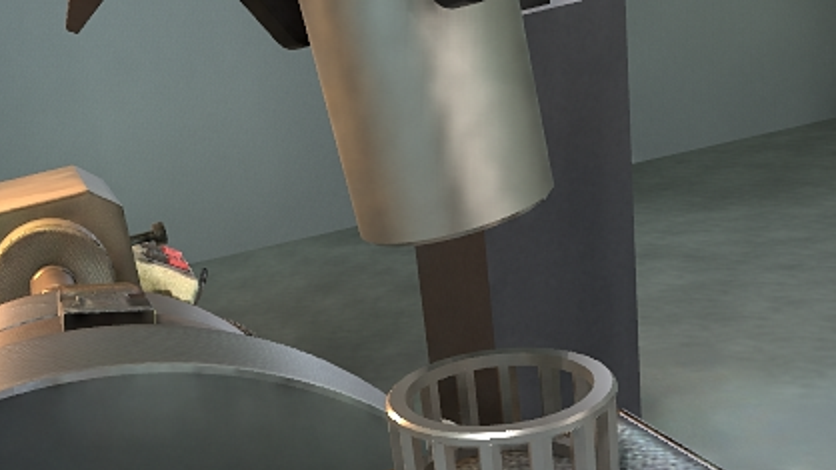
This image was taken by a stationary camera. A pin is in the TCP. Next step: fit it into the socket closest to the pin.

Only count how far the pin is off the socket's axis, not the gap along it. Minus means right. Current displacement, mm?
2 mm

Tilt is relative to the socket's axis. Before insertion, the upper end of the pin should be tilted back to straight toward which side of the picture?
Right
